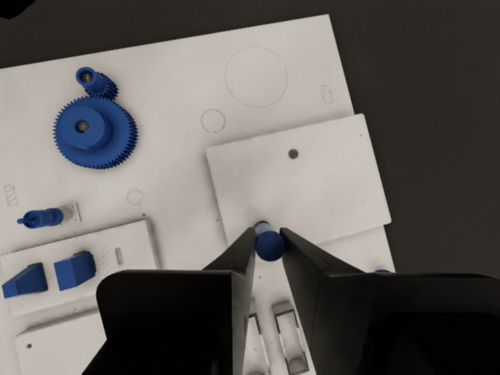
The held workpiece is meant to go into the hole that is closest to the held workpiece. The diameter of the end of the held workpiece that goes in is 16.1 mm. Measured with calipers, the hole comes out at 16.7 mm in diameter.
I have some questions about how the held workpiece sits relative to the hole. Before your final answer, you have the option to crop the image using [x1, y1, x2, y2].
[220, 190, 320, 290]
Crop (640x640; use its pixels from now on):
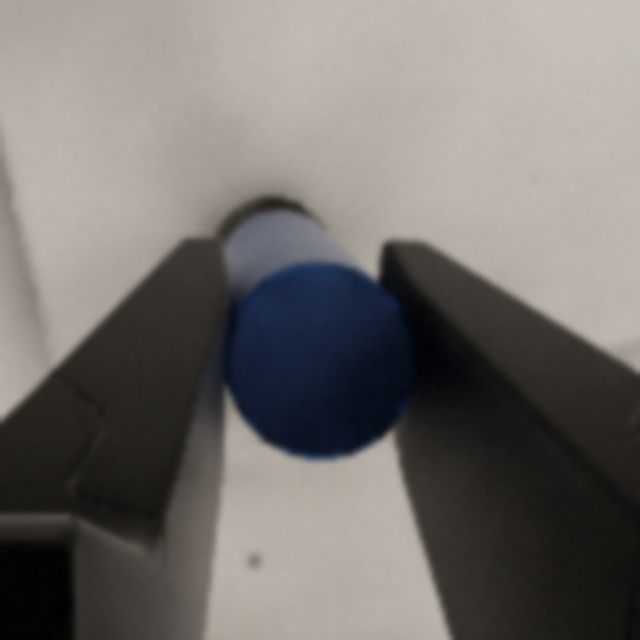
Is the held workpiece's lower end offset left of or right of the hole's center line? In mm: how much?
0.0 mm
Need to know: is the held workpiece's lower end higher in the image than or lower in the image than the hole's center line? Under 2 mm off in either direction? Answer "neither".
neither
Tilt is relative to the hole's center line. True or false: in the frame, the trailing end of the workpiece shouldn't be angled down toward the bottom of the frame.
False
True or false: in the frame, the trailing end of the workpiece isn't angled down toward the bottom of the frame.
True
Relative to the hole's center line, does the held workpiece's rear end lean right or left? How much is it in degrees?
Left, 5 degrees
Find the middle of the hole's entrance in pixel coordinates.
[271, 259]
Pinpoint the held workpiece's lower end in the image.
[280, 273]
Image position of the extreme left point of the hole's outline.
[209, 260]
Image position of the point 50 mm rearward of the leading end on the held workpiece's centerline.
[320, 358]
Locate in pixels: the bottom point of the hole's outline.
[271, 322]
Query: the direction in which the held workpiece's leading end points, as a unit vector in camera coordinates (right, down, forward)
[0.02, 0.12, 0.99]
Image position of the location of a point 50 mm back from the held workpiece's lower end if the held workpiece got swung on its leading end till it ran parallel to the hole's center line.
[372, 413]
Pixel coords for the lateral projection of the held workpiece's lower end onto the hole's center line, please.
[280, 272]
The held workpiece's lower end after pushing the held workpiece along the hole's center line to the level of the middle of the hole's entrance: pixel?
[271, 260]
